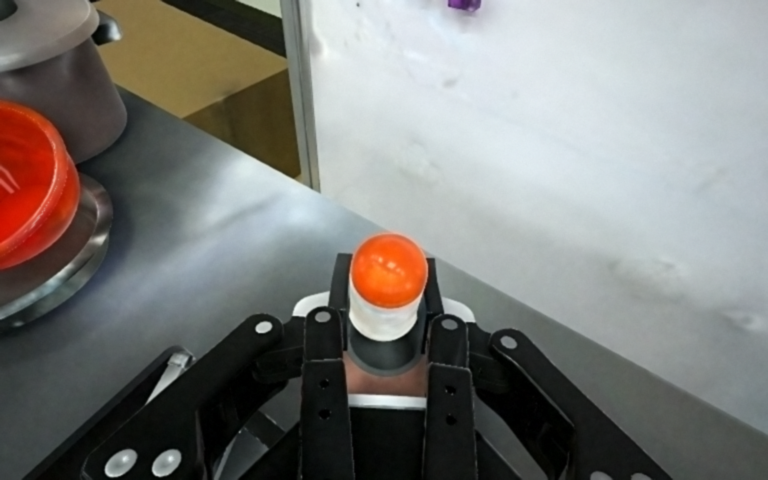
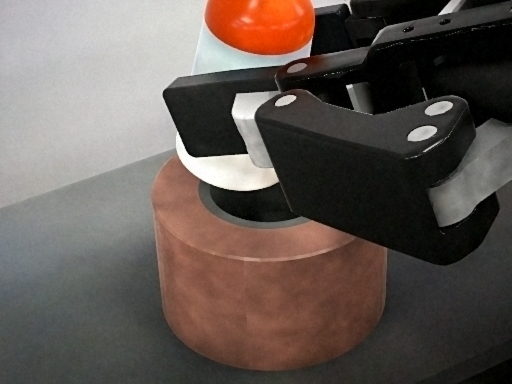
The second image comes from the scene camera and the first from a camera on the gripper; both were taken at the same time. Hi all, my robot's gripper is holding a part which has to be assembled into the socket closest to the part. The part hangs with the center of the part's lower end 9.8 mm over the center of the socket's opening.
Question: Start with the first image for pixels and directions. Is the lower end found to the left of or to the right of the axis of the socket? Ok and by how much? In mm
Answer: left, 3.4 mm

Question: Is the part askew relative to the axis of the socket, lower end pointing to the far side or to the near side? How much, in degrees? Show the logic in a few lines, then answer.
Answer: If it were straight, the part would be seen about 30° from end-on
It's seen about 17° from end-on
Its top leans 30 - 17 = 13° to the near side, so its lower end points to the far side
Answer: far side, 13°

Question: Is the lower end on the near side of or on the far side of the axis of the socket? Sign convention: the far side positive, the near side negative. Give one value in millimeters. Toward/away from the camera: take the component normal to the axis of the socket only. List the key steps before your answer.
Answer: The first image: lower end at (383, 306), socket at (385, 334)
The second image: lower end at (234, 153), socket at (269, 186)
Let g be the gap along the axis, d the offset away from the first image's camera, and s the offset to the right in the first image
s ≈ -3.4 mm
In the first image it looks 12.9 mm out along the axis: 0.44 g + 0.9 d + 0.02 s = 12.9
In the second image it looks 9.7 mm out along the axis: 0.82 g + 0.34 d + 0.46 s = 9.7
Solving: g = 9.7 mm, d = 9.6 mm
Answer: +9.6

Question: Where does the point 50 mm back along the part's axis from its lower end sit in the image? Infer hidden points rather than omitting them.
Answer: (389, 267)

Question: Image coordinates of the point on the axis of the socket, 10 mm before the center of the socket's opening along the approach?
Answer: (387, 325)

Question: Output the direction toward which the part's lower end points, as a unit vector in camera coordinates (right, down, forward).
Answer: [-0.05, 0.45, 0.89]

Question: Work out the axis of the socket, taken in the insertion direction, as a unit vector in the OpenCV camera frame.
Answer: [-0.08, 0.63, 0.77]

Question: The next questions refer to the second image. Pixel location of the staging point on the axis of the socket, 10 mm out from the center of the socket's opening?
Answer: (268, 157)

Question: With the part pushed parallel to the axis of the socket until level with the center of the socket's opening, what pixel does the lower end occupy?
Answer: (236, 181)

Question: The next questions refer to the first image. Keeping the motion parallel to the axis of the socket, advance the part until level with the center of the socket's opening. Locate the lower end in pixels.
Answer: (381, 316)
